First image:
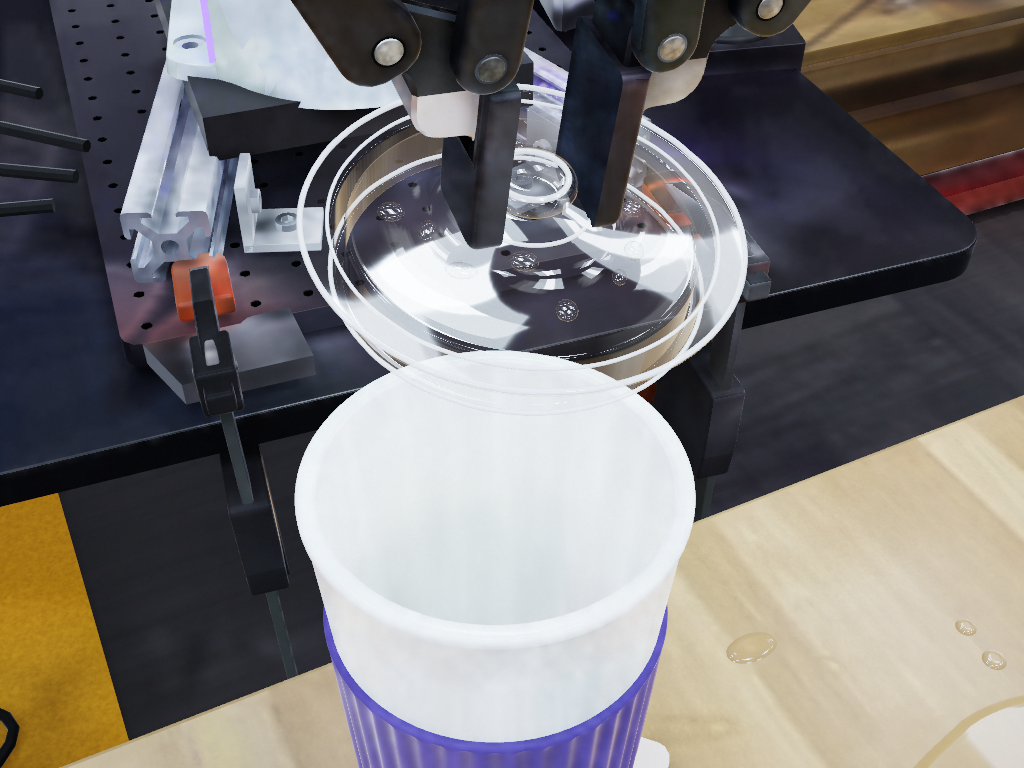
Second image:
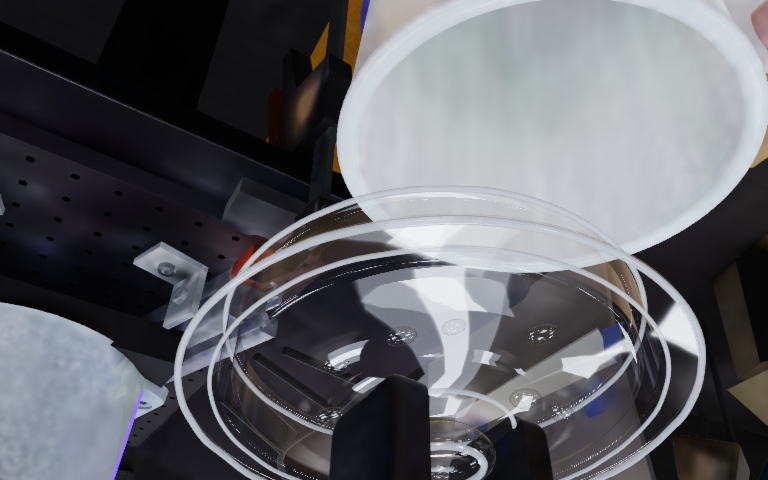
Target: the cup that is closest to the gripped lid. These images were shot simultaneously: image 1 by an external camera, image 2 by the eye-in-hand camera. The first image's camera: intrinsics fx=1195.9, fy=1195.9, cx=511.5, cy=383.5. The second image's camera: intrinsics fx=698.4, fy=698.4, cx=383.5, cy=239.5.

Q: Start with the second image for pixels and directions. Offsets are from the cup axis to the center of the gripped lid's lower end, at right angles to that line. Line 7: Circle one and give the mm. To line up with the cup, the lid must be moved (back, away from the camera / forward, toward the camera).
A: Forward, toward the camera, 7.8 mm
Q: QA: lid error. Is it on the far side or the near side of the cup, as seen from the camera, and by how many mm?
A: Far side, 7.8 mm
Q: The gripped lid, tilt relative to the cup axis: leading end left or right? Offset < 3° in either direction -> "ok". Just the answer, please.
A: Left
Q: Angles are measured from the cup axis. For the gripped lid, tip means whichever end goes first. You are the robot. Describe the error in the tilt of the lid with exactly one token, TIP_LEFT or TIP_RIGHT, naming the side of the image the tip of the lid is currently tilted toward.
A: TIP_LEFT
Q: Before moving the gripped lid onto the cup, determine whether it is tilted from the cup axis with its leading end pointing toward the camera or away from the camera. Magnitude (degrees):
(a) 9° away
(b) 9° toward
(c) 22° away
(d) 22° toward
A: a
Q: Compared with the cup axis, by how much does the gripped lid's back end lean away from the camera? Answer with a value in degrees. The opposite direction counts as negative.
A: -9
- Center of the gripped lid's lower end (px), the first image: (517, 270)
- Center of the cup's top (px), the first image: (495, 476)
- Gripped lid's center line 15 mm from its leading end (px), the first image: (525, 219)
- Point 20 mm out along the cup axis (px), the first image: (495, 411)
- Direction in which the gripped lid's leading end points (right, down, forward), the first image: [-0.10, 0.65, 0.76]
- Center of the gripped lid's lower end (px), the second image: (432, 340)
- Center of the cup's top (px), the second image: (542, 161)
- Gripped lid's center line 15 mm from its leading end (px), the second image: (436, 407)
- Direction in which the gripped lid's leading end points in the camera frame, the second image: [0.00, -0.71, 0.71]
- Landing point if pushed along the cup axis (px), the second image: (434, 190)
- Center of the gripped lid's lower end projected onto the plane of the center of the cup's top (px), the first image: (516, 401)
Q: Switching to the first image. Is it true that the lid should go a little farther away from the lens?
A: No
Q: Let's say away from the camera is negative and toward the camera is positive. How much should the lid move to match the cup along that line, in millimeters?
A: +24.9 mm
